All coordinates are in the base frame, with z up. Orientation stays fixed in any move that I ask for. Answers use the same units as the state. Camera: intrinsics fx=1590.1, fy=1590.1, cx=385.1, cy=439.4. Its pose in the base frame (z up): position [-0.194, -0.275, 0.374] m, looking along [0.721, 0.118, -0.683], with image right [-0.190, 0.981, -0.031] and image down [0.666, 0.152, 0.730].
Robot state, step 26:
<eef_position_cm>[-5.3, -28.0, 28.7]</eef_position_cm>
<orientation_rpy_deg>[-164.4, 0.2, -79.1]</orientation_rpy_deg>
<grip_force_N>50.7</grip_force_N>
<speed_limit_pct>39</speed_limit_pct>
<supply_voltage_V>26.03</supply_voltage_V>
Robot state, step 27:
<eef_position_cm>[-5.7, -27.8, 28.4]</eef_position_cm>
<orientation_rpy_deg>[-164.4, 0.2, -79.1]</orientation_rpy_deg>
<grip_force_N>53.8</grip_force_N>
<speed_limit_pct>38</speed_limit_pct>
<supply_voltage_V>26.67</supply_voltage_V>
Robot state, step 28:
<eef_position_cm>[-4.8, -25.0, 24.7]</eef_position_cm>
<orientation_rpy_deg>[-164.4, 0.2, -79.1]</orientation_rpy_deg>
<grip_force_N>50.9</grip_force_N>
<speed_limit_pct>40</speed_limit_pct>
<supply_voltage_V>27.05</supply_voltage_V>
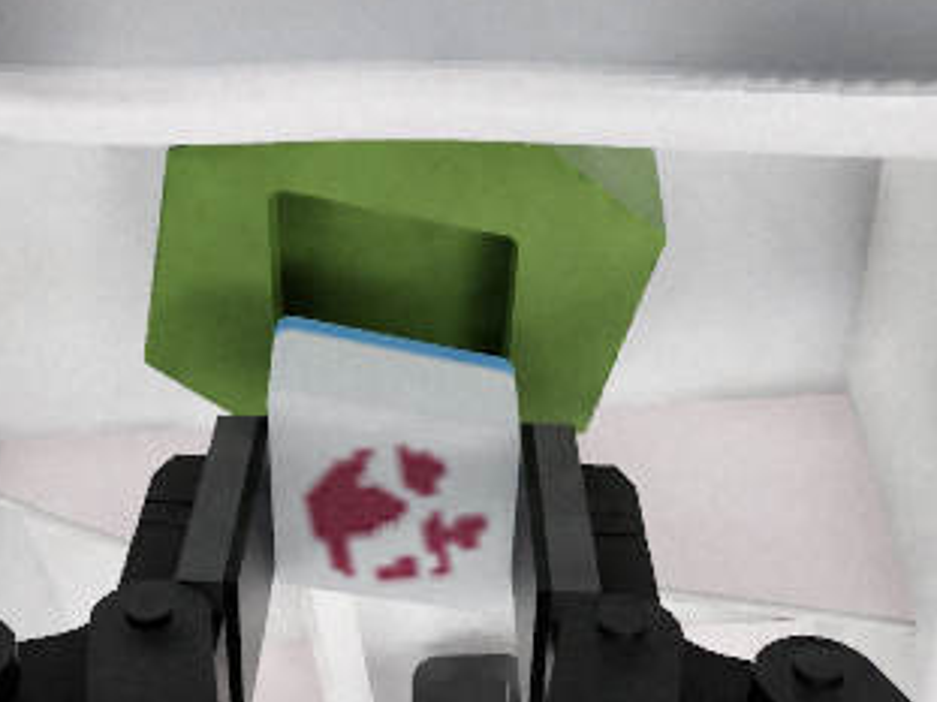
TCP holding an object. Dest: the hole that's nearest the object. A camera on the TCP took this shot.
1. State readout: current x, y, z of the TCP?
[-4.8, -25.0, 24.7]
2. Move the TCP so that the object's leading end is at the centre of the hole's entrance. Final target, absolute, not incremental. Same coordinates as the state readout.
[-5.8, -25.2, 23.5]
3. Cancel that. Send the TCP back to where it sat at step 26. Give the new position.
[-5.3, -28.0, 28.7]
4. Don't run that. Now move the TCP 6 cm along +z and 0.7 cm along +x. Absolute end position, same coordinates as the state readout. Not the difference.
[-4.1, -25.0, 30.7]
